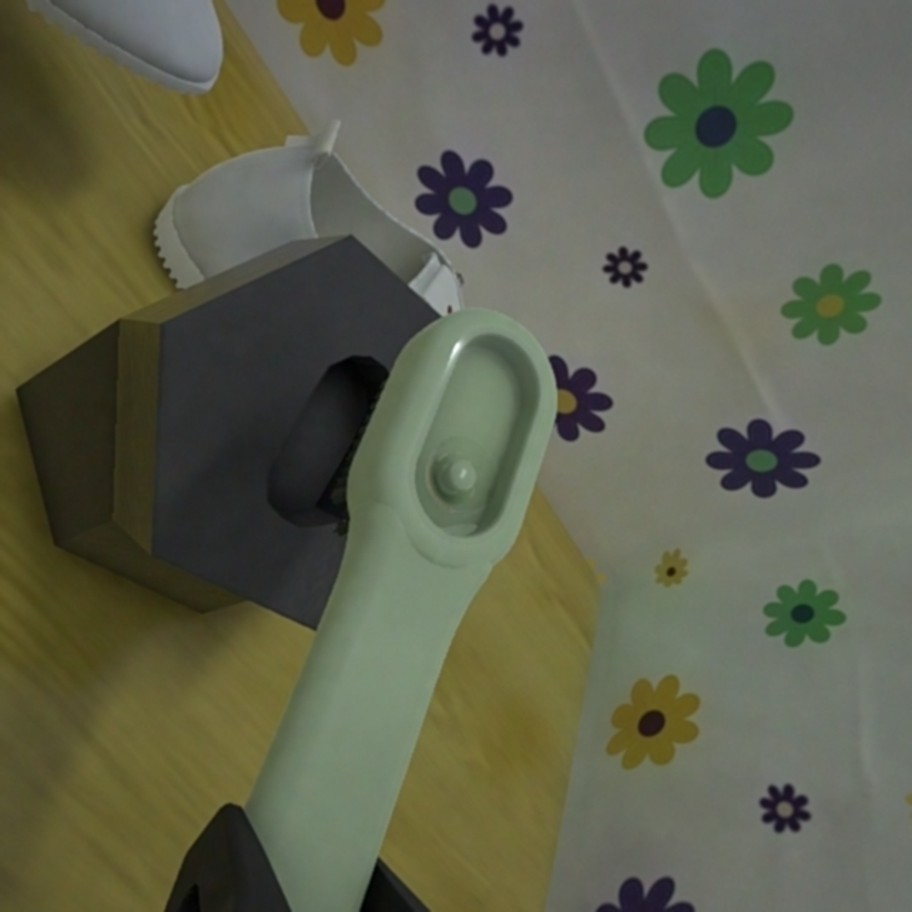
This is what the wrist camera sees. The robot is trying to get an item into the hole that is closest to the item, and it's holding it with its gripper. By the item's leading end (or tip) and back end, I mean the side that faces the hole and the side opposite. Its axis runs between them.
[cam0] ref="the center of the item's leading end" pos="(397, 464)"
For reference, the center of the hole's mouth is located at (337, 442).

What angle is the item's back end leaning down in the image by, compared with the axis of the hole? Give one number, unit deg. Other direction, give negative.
-19
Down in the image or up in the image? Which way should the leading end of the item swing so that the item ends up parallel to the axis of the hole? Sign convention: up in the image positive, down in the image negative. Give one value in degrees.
19
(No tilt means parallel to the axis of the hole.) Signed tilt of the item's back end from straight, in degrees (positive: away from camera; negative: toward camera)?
-11°
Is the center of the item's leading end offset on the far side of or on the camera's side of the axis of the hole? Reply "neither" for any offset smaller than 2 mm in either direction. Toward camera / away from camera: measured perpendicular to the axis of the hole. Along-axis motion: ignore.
camera's side
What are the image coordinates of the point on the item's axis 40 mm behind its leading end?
(479, 431)
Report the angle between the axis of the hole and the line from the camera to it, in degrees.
30°
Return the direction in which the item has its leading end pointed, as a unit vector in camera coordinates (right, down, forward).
[-0.53, 0.19, 0.83]
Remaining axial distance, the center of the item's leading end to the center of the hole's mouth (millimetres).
39.7 mm
